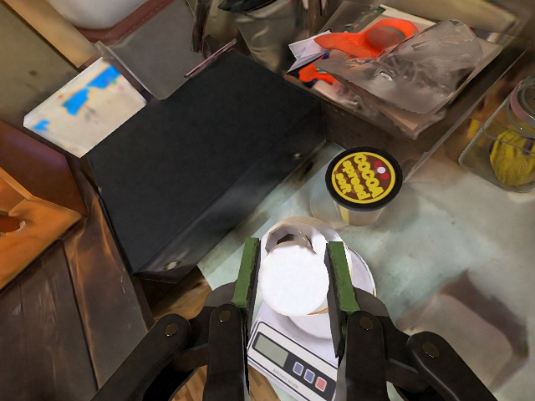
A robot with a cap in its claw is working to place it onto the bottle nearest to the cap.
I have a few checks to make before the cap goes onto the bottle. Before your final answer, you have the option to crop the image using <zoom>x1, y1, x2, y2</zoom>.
<zoom>210, 190, 390, 370</zoom>
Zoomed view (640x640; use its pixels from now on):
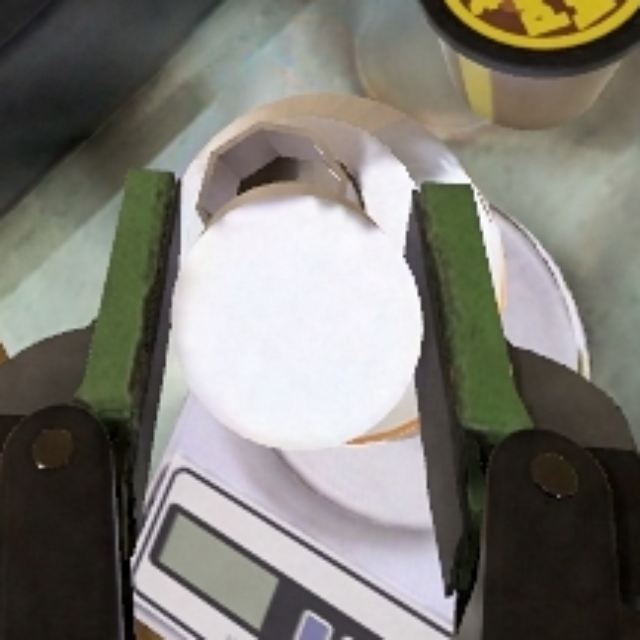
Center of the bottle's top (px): (270, 194)
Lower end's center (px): (292, 289)
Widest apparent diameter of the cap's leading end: 220 px
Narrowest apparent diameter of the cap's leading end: 211 px
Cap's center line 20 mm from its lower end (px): (295, 324)
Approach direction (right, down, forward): [0.29, 0.41, 0.86]
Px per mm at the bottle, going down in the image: 5.7
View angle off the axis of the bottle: 19°
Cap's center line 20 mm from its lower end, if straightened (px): (263, 267)
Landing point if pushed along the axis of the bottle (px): (302, 297)

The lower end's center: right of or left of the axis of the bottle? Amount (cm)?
Right, 0.47 cm

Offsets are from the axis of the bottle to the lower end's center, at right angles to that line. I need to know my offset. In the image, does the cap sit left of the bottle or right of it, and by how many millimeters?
Right of it, 4.7 mm

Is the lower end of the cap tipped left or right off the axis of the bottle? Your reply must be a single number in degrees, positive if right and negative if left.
-11

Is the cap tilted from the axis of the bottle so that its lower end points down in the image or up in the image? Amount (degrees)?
Up, 21°

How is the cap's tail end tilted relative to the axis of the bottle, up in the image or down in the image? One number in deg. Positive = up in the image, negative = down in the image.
-21

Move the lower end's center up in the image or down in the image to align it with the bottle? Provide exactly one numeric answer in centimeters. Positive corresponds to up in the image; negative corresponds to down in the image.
1.74
